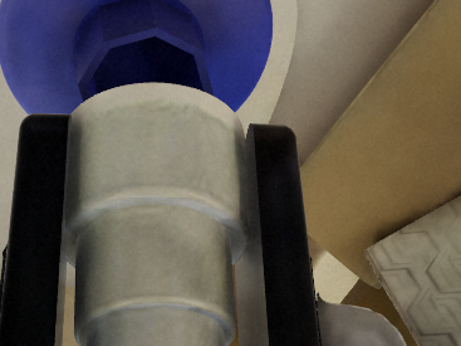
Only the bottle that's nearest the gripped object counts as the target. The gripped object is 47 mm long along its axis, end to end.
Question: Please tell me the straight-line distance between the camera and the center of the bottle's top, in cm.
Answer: 15.3 cm
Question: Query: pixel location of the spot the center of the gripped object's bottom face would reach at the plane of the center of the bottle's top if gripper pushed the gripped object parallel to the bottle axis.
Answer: [144, 91]
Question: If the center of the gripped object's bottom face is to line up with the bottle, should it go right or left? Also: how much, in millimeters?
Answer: 0 mm
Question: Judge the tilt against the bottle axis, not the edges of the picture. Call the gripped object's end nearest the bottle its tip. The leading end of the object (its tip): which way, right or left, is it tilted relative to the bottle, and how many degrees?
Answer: Right, 9°
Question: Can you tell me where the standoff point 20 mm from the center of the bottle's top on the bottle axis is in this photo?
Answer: [159, 159]
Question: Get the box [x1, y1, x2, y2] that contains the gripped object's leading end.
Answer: [62, 81, 244, 188]
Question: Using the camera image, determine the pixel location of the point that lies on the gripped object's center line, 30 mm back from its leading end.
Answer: [153, 328]
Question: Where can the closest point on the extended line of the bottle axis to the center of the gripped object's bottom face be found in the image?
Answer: [155, 136]
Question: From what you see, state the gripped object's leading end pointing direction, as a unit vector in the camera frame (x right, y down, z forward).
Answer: [-0.03, -0.75, 0.66]
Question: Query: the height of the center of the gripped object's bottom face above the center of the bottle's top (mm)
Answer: 14 mm
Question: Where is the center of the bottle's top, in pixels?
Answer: [146, 89]
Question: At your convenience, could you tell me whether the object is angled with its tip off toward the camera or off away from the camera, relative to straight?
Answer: Toward
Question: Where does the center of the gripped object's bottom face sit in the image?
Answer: [153, 138]
